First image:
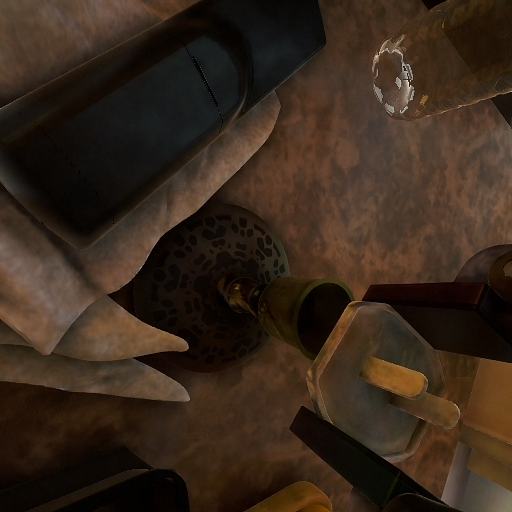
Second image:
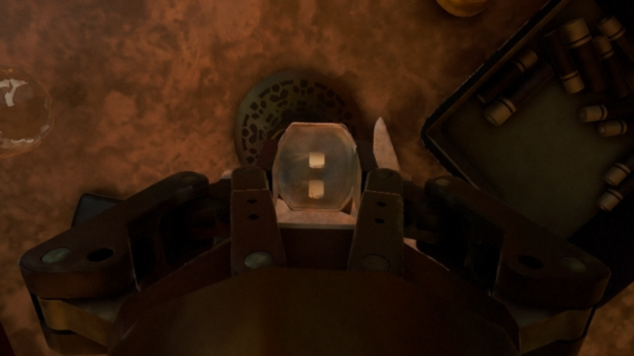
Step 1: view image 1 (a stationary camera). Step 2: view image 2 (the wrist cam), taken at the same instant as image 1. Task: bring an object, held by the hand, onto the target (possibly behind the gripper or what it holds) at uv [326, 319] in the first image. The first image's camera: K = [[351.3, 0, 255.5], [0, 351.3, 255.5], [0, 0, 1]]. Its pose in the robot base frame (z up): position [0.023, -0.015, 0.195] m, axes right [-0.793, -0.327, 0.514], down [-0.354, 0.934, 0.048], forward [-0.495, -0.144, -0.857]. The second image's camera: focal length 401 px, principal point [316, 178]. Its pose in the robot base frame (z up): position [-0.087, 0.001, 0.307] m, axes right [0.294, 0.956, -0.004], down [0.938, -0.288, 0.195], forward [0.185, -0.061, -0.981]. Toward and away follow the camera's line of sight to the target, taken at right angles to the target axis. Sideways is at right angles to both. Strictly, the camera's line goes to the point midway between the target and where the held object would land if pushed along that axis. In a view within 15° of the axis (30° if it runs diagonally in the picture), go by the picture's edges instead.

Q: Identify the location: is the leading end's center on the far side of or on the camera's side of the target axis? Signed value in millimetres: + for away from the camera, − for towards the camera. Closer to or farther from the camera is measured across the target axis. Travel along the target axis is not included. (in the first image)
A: -5.9
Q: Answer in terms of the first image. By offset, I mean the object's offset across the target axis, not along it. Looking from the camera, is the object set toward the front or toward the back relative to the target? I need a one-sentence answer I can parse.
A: It is set toward the front.
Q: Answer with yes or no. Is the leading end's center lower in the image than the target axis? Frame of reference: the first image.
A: yes
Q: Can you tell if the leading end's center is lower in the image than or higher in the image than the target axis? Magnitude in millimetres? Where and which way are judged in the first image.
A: lower, 11.7 mm
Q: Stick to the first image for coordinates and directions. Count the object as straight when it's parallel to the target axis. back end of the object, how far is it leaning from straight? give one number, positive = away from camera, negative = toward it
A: -8°
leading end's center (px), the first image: [376, 379]
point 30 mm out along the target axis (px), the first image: [401, 341]
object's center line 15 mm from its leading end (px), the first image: [425, 398]
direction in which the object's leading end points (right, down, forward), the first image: [-0.42, 0.04, 0.91]
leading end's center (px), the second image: [316, 167]
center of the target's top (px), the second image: [291, 152]
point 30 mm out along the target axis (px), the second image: [287, 162]
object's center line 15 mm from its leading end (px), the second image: [316, 178]
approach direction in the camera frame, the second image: [0.00, -0.20, 0.98]
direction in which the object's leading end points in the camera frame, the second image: [0.00, -0.33, 0.95]
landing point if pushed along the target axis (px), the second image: [317, 157]
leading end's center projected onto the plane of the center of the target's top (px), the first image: [304, 348]
